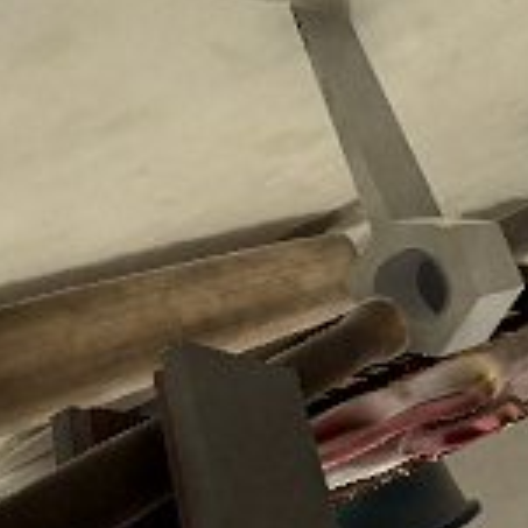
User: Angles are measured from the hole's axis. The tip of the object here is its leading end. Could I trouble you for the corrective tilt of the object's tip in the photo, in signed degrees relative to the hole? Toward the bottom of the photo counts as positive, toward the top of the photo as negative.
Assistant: +7°
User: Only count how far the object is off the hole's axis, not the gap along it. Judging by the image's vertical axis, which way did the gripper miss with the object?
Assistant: Down
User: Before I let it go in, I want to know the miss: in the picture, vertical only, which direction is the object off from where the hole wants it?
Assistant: Down
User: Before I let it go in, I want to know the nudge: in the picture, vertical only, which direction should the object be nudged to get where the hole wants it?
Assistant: Up
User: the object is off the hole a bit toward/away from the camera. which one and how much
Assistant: away, 3.2 mm
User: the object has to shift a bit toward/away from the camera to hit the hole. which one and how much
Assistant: toward, 3.2 mm
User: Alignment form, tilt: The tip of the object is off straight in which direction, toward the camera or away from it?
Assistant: The tip is off straight by 2° away from the camera.
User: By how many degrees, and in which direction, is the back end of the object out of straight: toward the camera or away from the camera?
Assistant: 2°, toward the camera
